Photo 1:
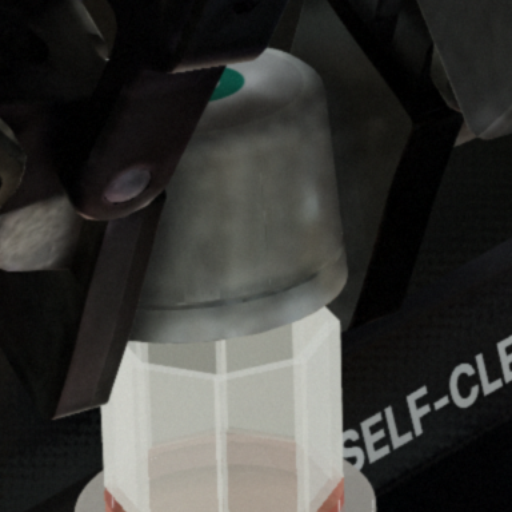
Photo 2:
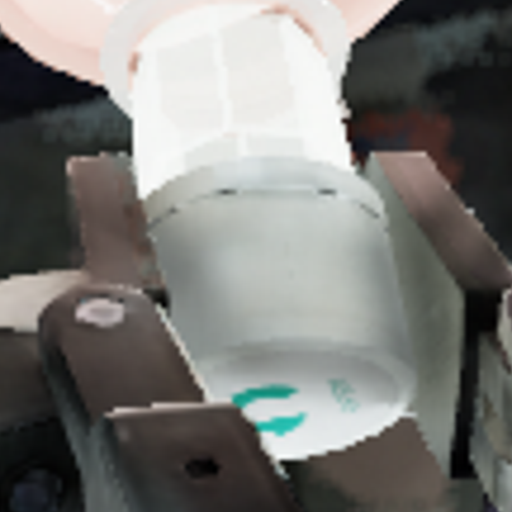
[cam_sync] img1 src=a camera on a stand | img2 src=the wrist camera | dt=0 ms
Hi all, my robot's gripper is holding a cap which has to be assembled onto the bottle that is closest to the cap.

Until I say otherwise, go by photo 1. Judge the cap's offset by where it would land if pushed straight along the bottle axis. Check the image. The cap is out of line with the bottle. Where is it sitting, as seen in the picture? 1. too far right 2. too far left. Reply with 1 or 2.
2

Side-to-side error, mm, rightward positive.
-2 mm

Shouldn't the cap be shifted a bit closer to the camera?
Yes

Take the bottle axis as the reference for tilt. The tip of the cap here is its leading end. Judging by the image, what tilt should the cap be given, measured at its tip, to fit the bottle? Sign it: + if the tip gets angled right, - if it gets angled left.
-3°

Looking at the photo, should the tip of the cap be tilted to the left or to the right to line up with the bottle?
To the left.

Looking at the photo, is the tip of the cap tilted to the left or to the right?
To the right.

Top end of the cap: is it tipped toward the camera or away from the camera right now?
away

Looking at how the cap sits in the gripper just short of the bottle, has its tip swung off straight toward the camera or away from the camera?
Its tip has swung 3° toward the camera.
